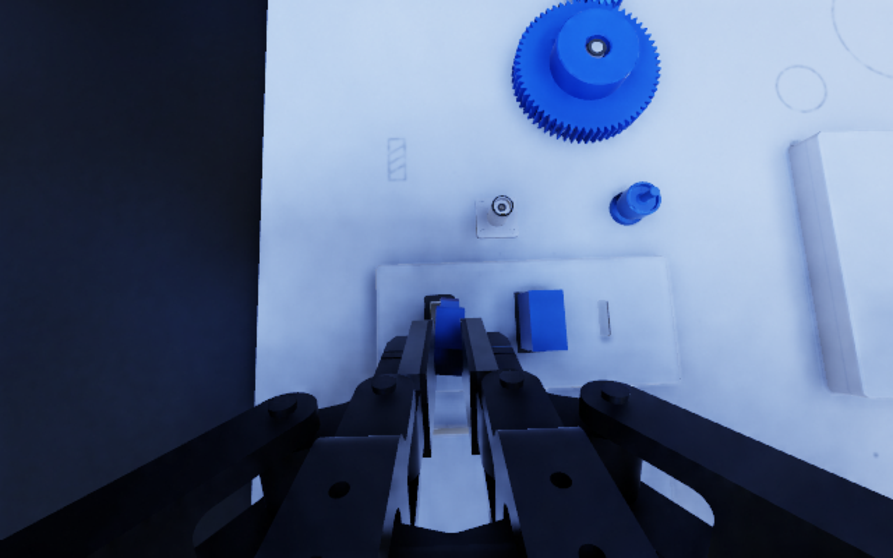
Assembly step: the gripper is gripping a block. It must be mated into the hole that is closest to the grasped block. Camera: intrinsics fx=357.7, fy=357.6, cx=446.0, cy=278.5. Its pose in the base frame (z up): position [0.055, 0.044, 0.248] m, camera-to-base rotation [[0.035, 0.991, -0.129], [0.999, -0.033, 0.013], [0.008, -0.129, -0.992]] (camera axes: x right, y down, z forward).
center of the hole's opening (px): (440, 326)
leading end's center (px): (448, 320)
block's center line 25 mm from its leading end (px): (448, 360)
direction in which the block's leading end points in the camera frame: [0.00, -0.38, 0.93]
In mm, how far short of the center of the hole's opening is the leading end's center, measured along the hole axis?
Unclear from nearly end-on: probably 1 to 16 mm. A look from the side would help.
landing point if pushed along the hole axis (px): (447, 320)
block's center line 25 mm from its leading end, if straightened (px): (449, 319)
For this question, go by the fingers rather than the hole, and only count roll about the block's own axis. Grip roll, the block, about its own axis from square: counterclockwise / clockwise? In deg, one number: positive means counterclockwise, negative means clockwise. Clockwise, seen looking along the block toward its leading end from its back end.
-6
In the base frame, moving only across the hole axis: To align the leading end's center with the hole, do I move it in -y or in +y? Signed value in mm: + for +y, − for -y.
-3.0
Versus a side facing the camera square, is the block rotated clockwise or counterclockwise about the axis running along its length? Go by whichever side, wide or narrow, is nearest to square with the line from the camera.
clockwise
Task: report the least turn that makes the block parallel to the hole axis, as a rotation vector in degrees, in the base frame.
[-1, -29, 0]
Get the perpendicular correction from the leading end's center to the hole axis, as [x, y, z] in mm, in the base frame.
[1.9, -3.0, 0.0]
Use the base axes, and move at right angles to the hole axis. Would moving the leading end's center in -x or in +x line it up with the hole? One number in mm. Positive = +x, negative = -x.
1.9
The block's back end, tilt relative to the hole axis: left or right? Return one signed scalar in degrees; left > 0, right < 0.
0
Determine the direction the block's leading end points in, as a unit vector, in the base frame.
[-0.49, 0.02, -0.87]
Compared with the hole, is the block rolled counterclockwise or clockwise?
clockwise
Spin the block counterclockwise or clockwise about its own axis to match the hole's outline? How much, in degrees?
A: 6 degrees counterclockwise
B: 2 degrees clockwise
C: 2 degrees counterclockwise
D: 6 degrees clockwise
A
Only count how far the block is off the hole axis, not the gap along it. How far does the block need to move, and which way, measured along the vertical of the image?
2.0 mm toward the bottom
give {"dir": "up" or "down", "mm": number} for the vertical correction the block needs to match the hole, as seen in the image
{"dir": "down", "mm": 2.0}
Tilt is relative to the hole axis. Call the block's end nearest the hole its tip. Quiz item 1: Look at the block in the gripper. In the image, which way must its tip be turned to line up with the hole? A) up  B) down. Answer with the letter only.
B
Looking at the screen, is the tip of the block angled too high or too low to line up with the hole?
Too high
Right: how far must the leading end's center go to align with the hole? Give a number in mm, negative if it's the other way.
-2.9
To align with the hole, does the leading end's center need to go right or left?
left
